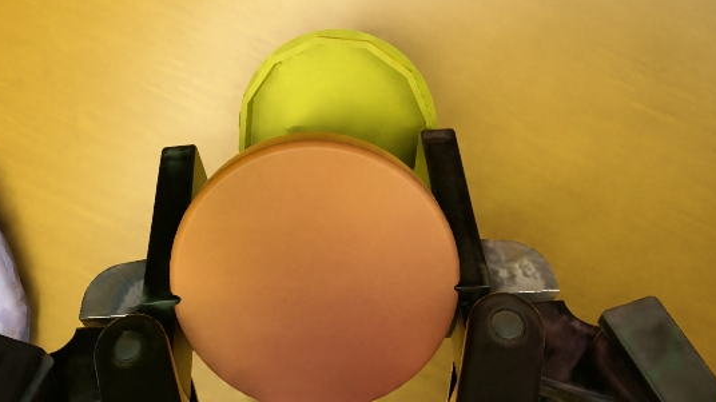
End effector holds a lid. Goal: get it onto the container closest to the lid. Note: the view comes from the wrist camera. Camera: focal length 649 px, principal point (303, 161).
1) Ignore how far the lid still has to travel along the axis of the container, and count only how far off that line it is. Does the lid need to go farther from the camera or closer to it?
Closer to the camera, by 17.5 mm.
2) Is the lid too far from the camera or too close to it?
Too far from the camera, by 17.5 mm.
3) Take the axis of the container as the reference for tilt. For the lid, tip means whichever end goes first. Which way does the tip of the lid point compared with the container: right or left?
Left
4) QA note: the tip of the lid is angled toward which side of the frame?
Left
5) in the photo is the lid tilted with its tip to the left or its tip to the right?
left
